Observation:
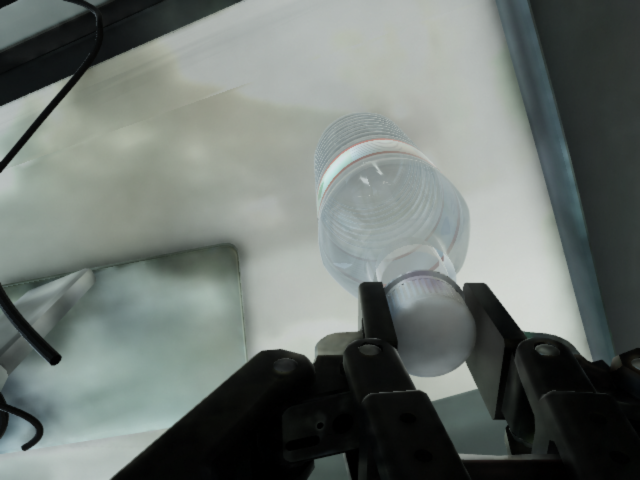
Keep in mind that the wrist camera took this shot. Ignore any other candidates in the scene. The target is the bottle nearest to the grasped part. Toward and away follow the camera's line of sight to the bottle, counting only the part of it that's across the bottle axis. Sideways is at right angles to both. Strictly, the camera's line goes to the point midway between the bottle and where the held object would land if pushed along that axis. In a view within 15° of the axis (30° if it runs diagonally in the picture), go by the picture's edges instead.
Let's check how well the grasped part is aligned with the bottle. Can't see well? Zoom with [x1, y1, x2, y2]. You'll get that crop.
[340, 190, 530, 380]
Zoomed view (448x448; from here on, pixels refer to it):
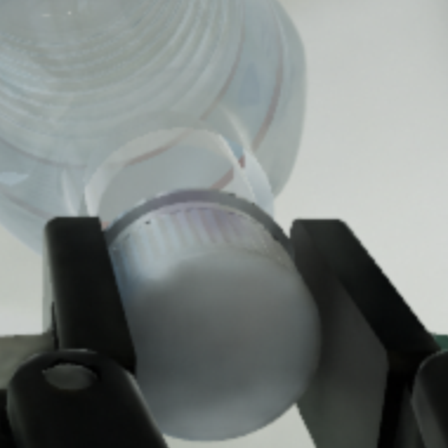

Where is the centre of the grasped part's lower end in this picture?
(189, 287)

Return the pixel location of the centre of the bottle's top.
(176, 219)

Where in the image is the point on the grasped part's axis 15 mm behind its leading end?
(211, 344)

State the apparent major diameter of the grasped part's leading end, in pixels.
219 px

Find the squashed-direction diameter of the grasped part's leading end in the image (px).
195 px

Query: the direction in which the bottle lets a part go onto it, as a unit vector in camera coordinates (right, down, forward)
[-0.03, -0.35, 0.94]

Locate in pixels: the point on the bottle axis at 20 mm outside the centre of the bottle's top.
(206, 288)

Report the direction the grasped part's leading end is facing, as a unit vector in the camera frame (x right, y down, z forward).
[-0.01, -0.32, 0.95]

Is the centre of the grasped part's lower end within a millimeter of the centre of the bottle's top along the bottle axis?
no

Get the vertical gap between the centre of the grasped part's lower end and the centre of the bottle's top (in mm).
15.5 mm

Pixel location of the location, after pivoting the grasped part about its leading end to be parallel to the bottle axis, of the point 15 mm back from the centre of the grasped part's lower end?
(213, 347)

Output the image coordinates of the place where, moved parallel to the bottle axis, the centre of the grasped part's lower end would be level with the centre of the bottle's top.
(167, 234)

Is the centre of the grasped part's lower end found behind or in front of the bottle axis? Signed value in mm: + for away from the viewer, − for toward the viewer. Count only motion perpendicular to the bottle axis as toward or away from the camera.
1.5

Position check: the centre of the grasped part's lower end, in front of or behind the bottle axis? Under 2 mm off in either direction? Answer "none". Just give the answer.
none

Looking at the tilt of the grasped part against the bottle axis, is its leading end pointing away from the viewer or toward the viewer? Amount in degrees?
away, 2°
